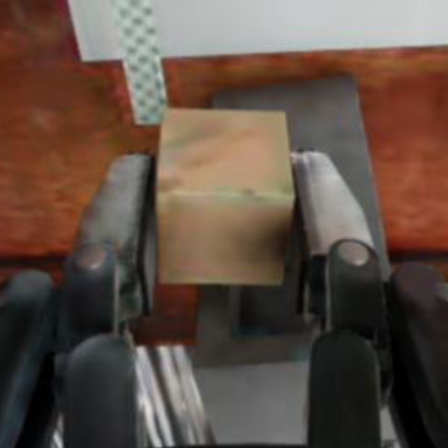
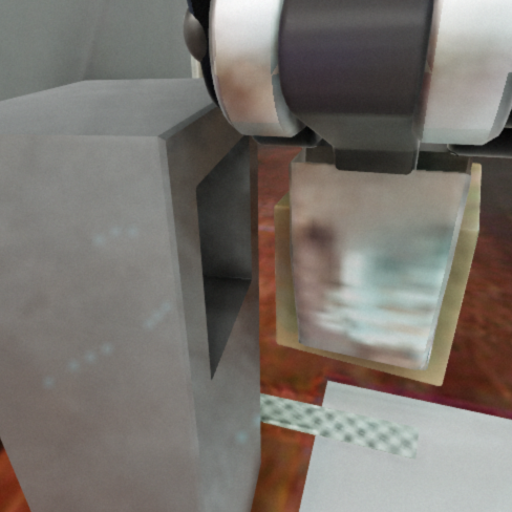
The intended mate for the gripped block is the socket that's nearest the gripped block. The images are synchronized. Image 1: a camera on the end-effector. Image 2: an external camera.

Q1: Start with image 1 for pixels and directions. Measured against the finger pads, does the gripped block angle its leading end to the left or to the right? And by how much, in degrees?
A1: 3 degrees left
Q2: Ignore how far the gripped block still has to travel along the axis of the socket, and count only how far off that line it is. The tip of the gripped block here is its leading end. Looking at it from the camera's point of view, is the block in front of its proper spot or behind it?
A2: behind
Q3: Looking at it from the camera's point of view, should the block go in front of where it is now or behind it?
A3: front
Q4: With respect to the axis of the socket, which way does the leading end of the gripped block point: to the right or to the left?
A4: Left
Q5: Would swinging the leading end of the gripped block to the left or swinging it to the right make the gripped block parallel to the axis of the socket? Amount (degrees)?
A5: 12 degrees right
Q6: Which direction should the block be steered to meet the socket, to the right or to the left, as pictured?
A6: It should be steered to the right.
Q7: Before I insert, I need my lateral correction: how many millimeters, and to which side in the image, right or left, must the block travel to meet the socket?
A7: 15.9 mm, right
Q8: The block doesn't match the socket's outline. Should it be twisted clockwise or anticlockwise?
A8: clockwise
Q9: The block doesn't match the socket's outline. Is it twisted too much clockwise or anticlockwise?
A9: anticlockwise
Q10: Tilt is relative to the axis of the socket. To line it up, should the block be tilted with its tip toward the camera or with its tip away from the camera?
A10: Tilt it 2° with its tip toward the camera.
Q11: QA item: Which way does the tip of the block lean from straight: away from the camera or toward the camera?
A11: The tip leans 2° away from the camera.
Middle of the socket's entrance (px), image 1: [292, 280]
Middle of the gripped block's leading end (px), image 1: [219, 238]
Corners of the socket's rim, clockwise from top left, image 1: [231, 239], [350, 228], [363, 328], [228, 338]
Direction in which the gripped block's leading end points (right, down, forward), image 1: [-0.05, 0.74, 0.67]
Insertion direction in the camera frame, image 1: [0.16, 0.75, 0.65]
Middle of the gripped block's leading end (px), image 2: [300, 244]
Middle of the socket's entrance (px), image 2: [231, 246]
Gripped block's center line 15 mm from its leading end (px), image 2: [375, 256]
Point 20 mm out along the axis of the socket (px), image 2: [352, 255]
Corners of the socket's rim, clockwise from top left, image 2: [248, 129], [251, 279], [211, 381], [195, 187]
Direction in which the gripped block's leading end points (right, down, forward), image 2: [-0.89, -0.17, 0.42]
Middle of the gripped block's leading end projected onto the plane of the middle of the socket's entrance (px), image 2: [252, 241]
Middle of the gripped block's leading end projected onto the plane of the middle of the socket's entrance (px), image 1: [226, 264]
